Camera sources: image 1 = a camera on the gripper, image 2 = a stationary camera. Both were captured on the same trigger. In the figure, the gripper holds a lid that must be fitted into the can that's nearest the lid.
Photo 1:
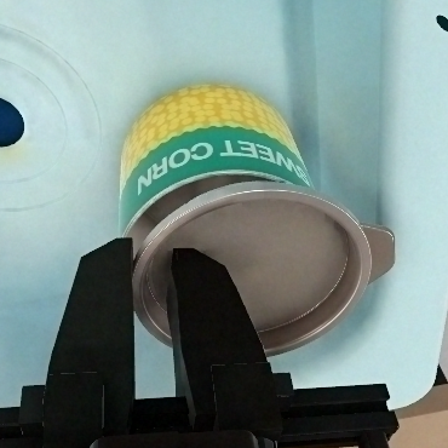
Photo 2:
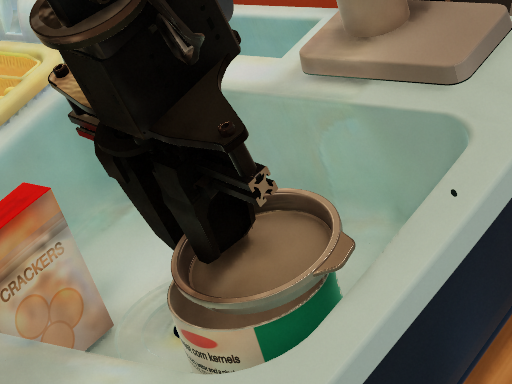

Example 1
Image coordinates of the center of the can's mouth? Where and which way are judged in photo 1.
(227,265)
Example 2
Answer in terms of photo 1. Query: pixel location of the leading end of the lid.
(247,264)
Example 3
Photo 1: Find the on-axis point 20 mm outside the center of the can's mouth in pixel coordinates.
(236,316)
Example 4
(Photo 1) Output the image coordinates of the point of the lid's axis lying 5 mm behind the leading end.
(250,277)
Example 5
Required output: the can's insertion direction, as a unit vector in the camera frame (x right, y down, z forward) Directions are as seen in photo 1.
[-0.12, -0.64, 0.76]
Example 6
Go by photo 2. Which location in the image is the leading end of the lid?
(262,262)
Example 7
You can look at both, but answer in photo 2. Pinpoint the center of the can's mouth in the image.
(248,277)
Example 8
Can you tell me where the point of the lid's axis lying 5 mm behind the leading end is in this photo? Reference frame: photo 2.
(257,251)
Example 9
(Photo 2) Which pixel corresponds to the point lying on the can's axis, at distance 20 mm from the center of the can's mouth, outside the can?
(233,231)
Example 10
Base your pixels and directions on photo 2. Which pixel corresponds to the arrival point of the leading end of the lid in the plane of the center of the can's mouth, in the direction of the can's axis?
(265,273)
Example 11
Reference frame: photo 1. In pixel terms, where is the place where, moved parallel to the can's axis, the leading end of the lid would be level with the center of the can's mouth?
(245,252)
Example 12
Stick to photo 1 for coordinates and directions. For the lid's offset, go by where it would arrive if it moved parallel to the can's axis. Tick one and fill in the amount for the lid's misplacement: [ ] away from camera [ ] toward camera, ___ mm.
Toward camera, 3.2 mm
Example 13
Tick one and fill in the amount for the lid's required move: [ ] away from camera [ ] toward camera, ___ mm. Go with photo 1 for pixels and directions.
Away from camera, 3.2 mm
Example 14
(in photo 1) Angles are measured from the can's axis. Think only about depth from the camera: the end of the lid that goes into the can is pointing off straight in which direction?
Toward the camera
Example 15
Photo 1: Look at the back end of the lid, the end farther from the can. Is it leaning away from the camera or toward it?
Away
